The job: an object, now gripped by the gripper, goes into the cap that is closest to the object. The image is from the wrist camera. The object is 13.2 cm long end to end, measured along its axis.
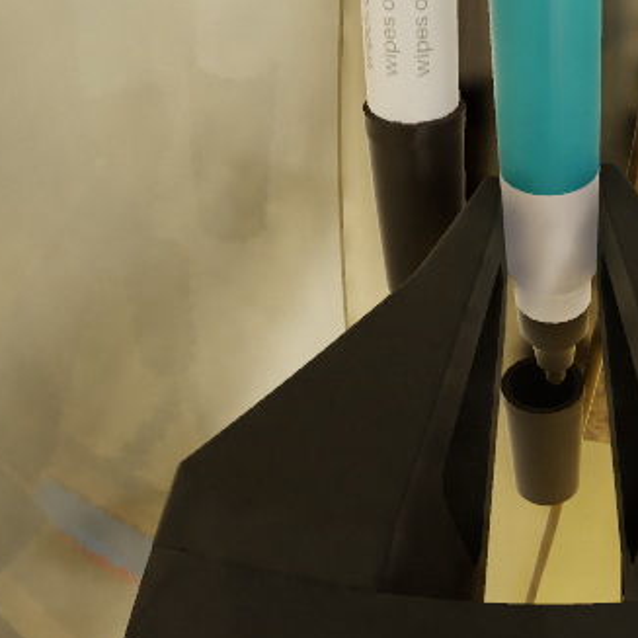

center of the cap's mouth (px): x=542, y=383
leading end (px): x=555, y=381
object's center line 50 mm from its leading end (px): x=550, y=198
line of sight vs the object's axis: 36.7°
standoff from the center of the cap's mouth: 3 mm
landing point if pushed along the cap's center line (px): x=556, y=390
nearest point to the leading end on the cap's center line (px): x=542, y=375
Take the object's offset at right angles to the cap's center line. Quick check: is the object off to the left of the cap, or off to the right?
It's off to the right.
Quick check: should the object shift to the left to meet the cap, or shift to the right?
It should shift to the left.
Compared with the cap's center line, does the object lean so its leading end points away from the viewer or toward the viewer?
away
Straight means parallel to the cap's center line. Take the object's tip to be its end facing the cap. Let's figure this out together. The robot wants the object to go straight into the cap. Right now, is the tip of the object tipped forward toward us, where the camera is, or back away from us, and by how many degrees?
Back away from us, 5.7 degrees.
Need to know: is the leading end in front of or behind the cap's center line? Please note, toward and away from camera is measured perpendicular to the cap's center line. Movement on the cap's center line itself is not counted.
in front
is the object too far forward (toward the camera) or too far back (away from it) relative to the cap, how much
too far forward, 2 mm
